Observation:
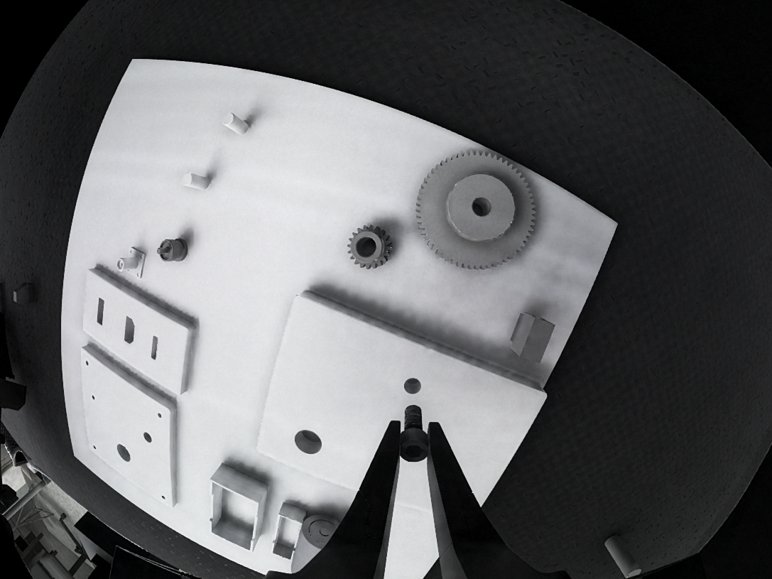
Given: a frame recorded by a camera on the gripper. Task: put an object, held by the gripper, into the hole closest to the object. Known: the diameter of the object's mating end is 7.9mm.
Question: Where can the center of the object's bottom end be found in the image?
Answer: [413, 411]

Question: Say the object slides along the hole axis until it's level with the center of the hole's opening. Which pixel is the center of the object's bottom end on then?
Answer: [412, 390]

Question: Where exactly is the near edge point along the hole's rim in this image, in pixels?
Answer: [412, 378]

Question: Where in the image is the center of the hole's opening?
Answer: [412, 386]

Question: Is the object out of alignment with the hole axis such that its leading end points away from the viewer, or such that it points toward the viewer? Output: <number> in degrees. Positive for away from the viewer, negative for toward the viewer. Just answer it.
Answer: -8.3

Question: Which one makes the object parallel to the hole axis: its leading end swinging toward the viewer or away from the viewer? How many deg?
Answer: away, 8.3 deg

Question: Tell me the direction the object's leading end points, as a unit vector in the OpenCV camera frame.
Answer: [-0.10, -0.36, 0.93]

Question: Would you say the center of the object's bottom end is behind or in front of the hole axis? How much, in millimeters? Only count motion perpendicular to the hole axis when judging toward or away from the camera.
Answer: behind, 2.3 mm

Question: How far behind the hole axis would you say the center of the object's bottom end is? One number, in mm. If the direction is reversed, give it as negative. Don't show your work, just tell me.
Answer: +2.3

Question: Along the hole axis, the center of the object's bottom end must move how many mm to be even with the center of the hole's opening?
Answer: 24.6 mm

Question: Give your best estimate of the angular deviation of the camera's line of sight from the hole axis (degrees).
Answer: 22.9 deg

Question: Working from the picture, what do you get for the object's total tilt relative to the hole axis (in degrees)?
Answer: 8.3 deg
